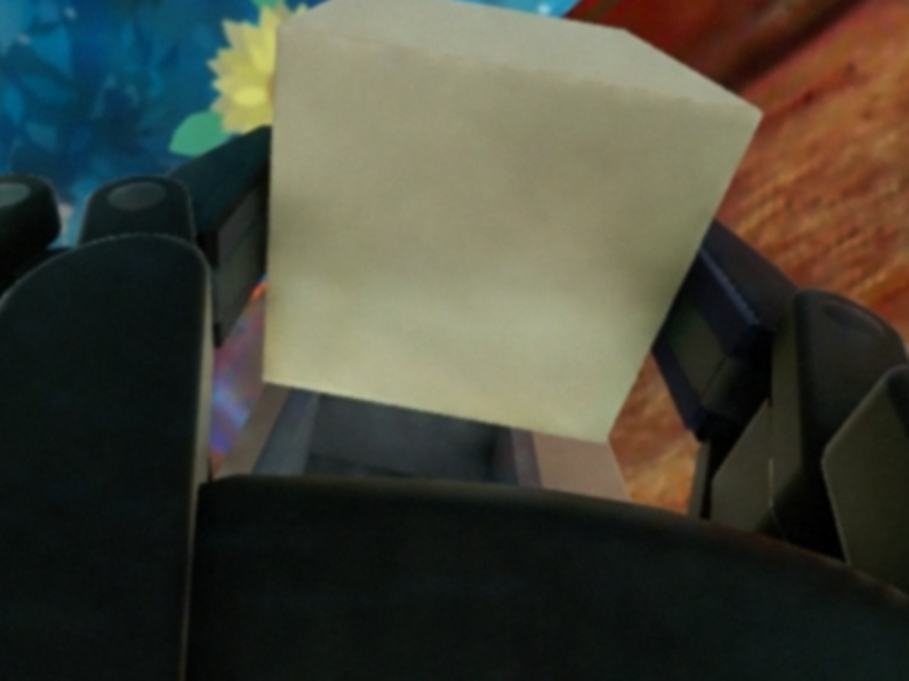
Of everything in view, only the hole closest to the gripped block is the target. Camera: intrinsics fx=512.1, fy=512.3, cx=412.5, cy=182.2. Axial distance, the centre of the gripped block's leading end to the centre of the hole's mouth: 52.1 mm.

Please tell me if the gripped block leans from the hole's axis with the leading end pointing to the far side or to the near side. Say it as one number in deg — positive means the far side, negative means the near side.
11
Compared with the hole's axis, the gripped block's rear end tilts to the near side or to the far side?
Near side
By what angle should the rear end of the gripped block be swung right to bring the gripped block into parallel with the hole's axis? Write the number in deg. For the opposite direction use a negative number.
0
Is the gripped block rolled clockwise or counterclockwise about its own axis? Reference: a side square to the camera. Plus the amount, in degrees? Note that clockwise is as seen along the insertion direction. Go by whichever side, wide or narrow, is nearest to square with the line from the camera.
Counterclockwise, 6 degrees
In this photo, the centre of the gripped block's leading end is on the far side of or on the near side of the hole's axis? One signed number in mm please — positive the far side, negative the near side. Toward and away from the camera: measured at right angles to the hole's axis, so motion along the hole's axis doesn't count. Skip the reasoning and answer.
-11.0
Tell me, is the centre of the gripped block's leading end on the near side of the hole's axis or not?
Yes
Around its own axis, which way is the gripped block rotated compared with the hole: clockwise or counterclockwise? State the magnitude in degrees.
Counterclockwise, 1 degree
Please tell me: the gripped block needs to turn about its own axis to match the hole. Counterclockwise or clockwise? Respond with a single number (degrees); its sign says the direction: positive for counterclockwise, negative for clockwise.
-1
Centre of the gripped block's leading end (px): (439,303)
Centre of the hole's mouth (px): (407,453)
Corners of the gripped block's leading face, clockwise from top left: (337,214), (551,253), (605,446), (261,382)
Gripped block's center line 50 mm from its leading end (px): (489,86)
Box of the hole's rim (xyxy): [255, 363, 535, 594]
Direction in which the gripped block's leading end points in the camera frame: [-0.16, 0.88, 0.44]
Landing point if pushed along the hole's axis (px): (397,486)
